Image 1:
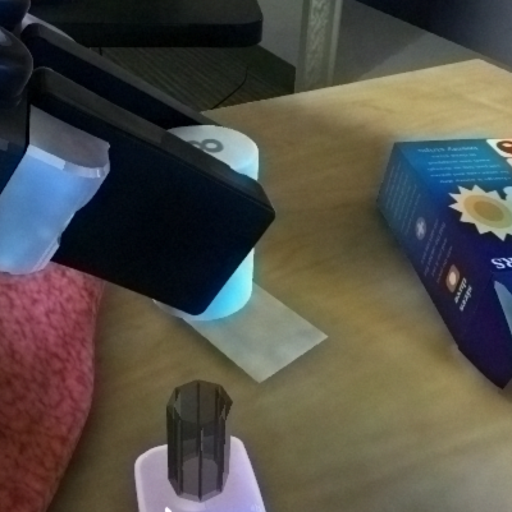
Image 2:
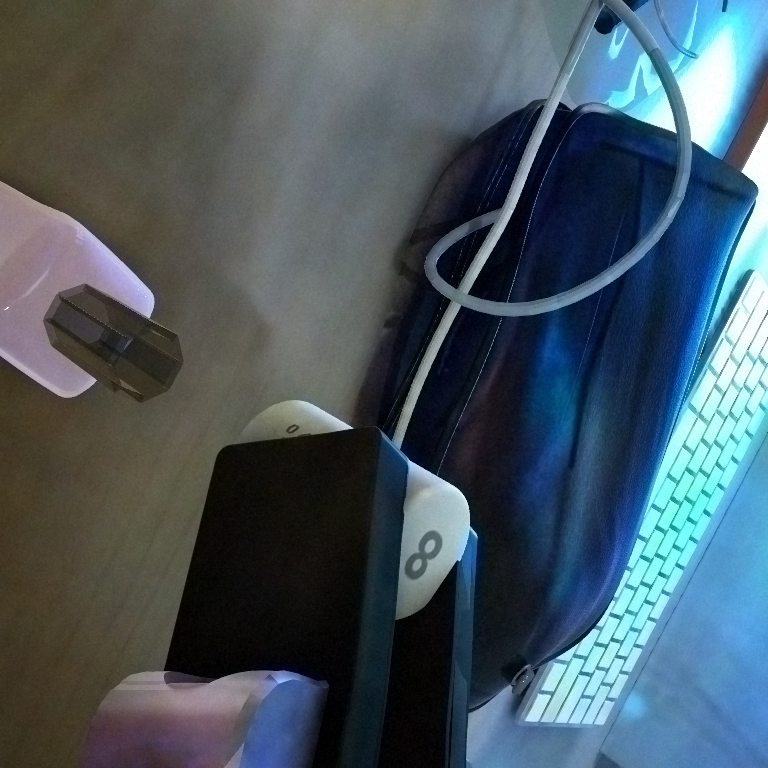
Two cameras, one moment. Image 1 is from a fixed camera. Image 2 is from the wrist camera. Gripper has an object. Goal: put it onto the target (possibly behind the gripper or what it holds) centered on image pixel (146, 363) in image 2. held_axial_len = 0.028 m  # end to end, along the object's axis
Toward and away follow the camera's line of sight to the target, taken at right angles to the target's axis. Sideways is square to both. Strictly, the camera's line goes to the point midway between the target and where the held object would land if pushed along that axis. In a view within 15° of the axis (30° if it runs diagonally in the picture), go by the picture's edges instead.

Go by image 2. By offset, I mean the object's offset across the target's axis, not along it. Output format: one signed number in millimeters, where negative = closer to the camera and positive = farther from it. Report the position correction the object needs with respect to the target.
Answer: -3.2

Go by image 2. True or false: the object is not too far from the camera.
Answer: False

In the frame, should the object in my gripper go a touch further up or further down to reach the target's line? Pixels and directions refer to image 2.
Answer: up

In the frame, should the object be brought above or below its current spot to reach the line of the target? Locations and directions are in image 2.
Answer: Above

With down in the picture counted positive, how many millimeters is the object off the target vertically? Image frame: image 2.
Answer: 0.8 mm
